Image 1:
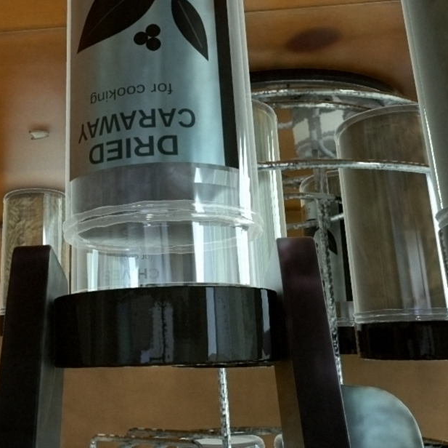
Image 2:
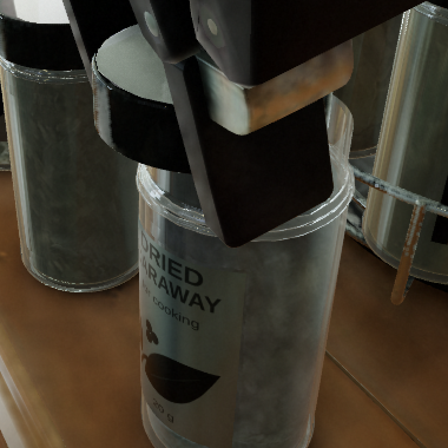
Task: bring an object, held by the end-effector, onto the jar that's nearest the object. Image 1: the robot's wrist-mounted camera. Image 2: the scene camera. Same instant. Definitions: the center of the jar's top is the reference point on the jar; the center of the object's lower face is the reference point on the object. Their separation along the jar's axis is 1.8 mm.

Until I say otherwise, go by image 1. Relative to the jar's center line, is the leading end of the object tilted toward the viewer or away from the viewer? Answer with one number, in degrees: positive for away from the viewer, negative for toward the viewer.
0
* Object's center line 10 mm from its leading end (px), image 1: (167, 350)
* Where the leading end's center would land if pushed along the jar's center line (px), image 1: (164, 288)
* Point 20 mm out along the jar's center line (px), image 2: (253, 16)
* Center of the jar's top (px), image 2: (247, 114)
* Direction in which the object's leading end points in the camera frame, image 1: [-0.03, -0.95, 0.30]
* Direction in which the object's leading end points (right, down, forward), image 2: [0.06, 0.84, 0.54]
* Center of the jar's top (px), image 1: (165, 292)
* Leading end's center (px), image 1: (165, 297)
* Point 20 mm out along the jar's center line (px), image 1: (168, 392)
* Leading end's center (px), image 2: (208, 115)
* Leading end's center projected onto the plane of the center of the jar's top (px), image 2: (208, 123)
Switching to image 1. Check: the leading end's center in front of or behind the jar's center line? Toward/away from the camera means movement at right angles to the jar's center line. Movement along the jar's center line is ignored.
In front
